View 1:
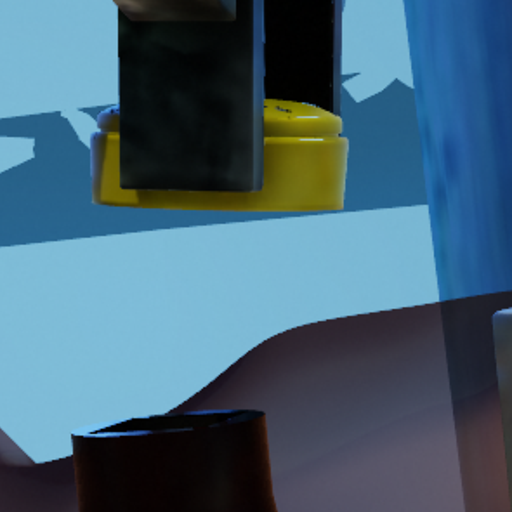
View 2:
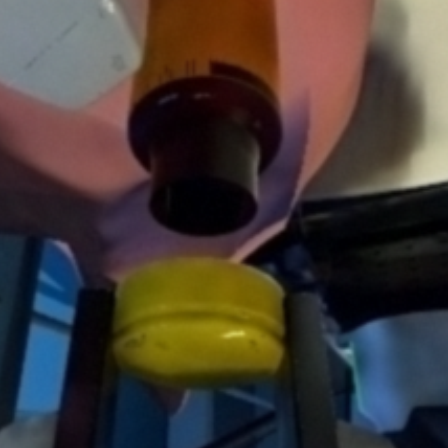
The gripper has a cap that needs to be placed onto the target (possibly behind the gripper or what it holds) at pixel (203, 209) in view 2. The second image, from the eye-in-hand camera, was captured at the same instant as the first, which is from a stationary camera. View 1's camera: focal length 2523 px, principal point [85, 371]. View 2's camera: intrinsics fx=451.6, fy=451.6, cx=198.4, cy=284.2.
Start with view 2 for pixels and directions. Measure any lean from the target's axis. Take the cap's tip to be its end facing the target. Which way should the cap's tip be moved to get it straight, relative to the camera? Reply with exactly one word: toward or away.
toward

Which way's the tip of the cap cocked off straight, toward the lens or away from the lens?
Away

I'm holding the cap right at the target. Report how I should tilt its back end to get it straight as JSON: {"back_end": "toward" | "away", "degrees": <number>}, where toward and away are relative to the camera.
{"back_end": "away", "degrees": 7}

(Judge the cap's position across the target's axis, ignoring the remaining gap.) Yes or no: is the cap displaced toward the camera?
Yes

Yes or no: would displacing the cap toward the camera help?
No
